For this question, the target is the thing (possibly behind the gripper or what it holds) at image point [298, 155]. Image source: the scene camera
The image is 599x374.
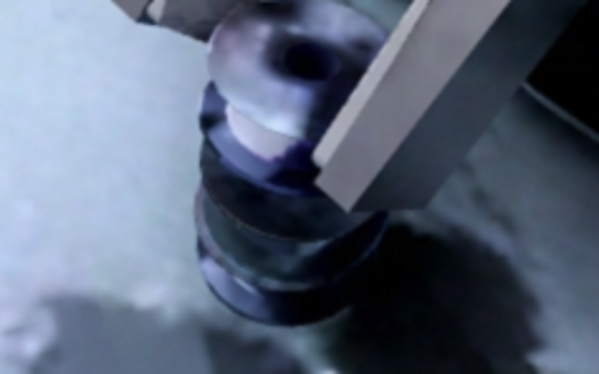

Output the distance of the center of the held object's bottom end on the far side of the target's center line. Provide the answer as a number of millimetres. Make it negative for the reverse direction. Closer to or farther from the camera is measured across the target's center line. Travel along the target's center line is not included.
0
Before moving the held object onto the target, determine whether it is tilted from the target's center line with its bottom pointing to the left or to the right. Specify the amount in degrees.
left, 8°
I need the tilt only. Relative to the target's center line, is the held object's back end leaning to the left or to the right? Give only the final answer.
right
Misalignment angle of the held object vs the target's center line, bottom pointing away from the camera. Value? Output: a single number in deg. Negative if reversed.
-9
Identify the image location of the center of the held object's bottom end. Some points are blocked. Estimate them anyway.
[298, 122]
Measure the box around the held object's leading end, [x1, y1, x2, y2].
[197, 55, 396, 199]
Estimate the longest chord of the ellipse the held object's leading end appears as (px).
201 px
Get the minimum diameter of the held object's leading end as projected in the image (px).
140 px
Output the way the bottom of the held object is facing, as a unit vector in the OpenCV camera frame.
[-0.16, 0.78, 0.60]
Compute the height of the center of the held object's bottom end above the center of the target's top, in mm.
5 mm
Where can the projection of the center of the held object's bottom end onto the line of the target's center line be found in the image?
[299, 126]
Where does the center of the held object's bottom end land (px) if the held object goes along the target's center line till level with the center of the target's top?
[297, 152]
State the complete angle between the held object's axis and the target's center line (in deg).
11°
